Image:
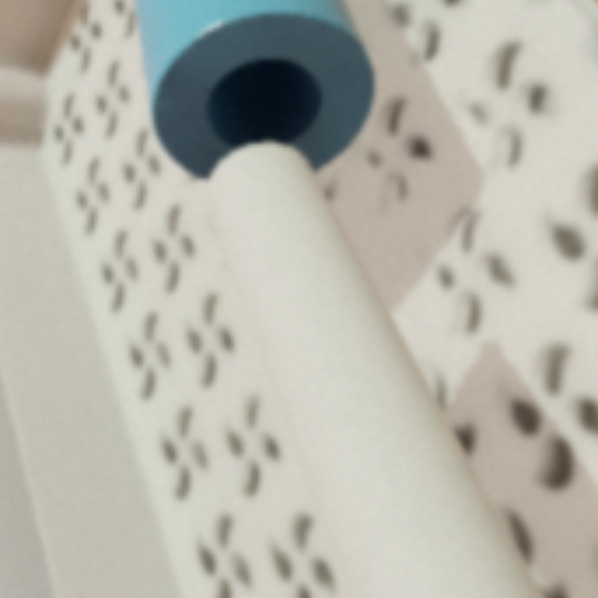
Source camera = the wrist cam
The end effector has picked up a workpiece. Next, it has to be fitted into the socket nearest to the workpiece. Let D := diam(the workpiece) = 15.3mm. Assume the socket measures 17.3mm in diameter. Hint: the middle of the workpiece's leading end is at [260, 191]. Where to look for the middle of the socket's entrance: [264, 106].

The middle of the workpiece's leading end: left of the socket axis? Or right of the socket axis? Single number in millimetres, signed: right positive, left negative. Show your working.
Leading end at [260, 191], socket at [264, 106]
Gap along the axis ≈ 17.9 mm
Pushed straight in, it lands at [239, 109]
Its miss has a component of 24.5 px left
Scale that way ≈ 6.73 px/mm
Offset = 24.5 / 6.73 = 3.6 mm
So: -3.6
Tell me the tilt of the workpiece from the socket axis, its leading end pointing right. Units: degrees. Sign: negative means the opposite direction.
-6
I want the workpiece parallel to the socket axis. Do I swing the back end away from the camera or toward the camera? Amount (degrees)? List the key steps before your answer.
If it were straight, the workpiece would be seen about 44° from end-on
It's seen about 36° from end-on
Its back end leans 44 - 36 = 8° toward the camera, so its leading end points away from the camera
So: away, 8°
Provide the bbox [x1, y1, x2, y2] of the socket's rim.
[206, 59, 321, 149]
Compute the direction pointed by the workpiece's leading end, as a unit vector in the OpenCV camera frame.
[-0.15, -0.49, 0.86]
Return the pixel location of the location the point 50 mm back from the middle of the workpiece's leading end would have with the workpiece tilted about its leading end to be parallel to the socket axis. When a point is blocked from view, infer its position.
[342, 521]
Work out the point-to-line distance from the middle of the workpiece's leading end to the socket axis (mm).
3.7 mm
